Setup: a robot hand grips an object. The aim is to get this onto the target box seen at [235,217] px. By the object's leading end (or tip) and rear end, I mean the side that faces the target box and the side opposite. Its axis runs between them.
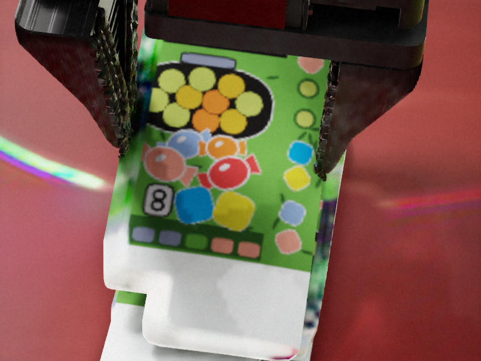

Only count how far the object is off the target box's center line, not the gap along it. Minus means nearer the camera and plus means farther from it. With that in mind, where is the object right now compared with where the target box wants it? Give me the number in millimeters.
+6 mm
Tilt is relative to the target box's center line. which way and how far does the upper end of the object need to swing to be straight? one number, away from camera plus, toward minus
+22°
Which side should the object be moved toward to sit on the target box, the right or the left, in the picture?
right
